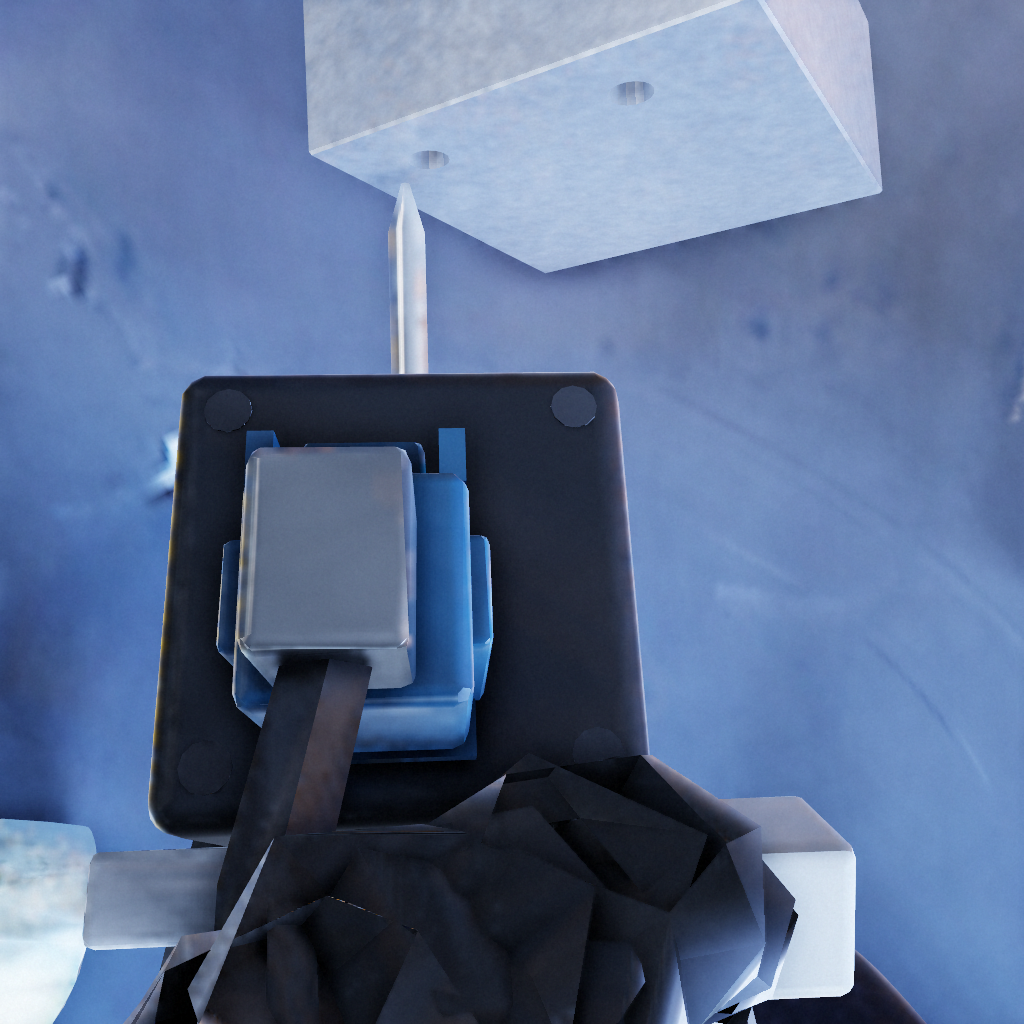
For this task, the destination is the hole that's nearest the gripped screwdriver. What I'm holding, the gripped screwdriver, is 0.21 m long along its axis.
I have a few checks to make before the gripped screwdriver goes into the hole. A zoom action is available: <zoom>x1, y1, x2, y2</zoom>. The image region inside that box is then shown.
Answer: <zoom>270, 120, 520, 370</zoom>
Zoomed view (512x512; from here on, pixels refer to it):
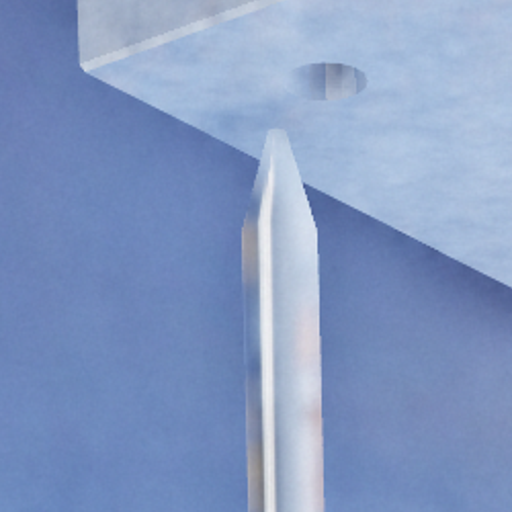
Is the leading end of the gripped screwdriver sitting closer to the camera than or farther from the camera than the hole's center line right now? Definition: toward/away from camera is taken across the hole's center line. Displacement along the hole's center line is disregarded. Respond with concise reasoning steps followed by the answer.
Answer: Leading end at (276, 131), hole at (325, 82)
Gap along the axis ≈ 2.6 mm
Pushed straight in, it lands at (275, 100)
Its miss has a component of 17.4 px farther from the camera
Scale that way ≈ 5.45 px/mm
Offset = 17.4 / 5.45 = 3.2 mm
So: farther
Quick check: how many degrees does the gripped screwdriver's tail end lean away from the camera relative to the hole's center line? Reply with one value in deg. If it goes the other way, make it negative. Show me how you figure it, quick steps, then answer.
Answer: If it were straight, the gripped screwdriver would be seen about 67° from end-on
It's seen about 69° from end-on
Its tail end leans 69 - 67 = 2° farther from the camera, so its leading end points closer to the camera
So: 2
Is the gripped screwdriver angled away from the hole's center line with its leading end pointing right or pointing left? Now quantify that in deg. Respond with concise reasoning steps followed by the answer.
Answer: Leading end at (276, 131)
20 mm back along its center line: (282, 380)
If it were straight, that would be at (288, 377)
The difference has a component of 6.4 px left
At about 12.71 px/mm, that's 6.4 / 12.71 = 0.5 mm
Its tail end leans asin(0.5 / 20) = 1° that way, so its leading end points right
So: right, 1°
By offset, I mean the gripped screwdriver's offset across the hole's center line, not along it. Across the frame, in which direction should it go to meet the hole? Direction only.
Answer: right
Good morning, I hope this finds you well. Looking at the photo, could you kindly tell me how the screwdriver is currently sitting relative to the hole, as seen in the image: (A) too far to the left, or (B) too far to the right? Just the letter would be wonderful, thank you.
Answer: A
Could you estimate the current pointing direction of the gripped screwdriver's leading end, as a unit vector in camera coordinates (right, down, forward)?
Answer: [-0.02, -1.00, 0.04]
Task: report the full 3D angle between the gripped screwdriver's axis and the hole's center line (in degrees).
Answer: 3°
